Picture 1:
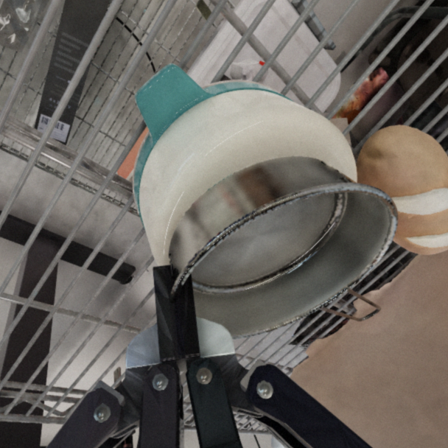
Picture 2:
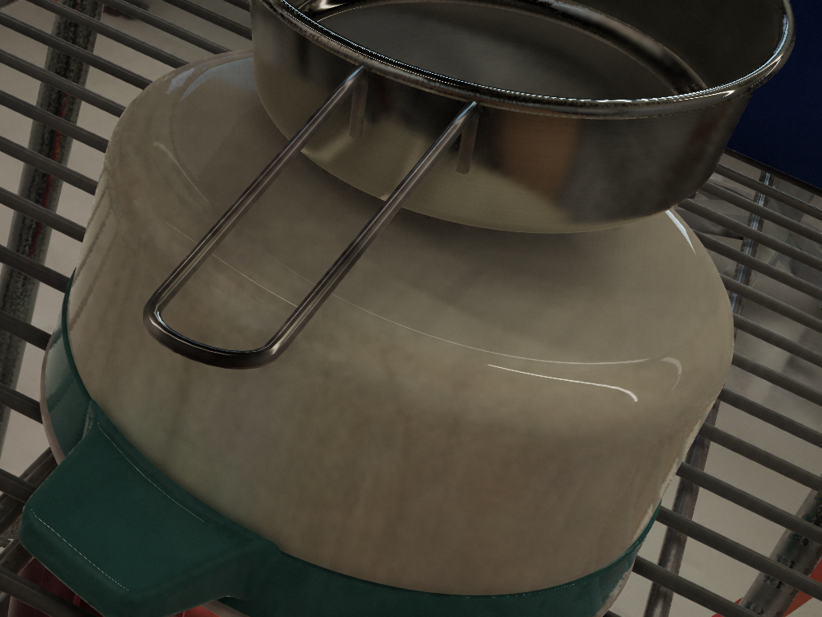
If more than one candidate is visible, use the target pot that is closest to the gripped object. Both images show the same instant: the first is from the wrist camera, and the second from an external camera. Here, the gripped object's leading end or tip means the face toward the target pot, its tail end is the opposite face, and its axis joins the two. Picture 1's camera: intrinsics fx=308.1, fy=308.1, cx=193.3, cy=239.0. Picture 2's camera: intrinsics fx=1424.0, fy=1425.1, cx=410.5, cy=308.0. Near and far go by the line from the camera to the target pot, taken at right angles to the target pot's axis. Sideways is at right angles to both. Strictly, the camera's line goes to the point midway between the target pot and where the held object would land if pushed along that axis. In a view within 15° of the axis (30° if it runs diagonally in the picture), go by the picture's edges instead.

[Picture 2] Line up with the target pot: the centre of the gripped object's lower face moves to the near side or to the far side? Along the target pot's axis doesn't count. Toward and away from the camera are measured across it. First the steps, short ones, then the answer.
Picture 2: leading end at (487,103), target pot at (448,189)
Picture 1: leading end at (256,233), target pot at (263,228)
Let g be the gap along the axis, d the offset away from picture 2's camera, and s the offset to the right in picture 2
s ≈ 0.9 mm
In picture 2 it looks 17.5 mm out along the axis: 0.9 g + 0.44 d = 17.5
In picture 1 it looks -0.5 mm out along the axis: 0.7 g - 0.67 d - 0.25 s = -0.5
Solving: g = 12.7 mm, d = 13.7 mm
Final answer: near side

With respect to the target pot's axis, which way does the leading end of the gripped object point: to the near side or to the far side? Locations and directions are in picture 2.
far side

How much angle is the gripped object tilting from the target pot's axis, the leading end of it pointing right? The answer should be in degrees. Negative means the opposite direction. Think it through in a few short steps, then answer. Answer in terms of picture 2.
Leading end at (487,103)
20 mm back along its center line: (507,6)
If it were straight, that would be at (526,7)
The difference has a component of 17.6 px left
At about 5.58 px/mm, that's 17.6 / 5.58 = 3.2 mm
Its tail end leans asin(3.2 / 20) = 9° that way, so its leading end points right
Final answer: 9
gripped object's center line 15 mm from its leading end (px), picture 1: (270,256)
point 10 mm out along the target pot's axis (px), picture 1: (272,239)
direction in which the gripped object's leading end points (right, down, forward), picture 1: [-0.29, -0.72, 0.63]
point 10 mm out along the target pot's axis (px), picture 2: (466,142)
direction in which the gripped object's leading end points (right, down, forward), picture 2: [-0.15, 0.78, 0.61]
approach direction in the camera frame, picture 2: [-0.32, 0.80, 0.51]
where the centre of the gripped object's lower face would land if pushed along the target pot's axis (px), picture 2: (464,161)
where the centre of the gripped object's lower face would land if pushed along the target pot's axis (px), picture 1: (245,219)

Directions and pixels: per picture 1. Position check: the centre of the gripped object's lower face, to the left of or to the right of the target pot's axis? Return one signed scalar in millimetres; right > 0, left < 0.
-4.3

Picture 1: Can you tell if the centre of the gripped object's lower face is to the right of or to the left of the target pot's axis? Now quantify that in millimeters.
4.3 mm left
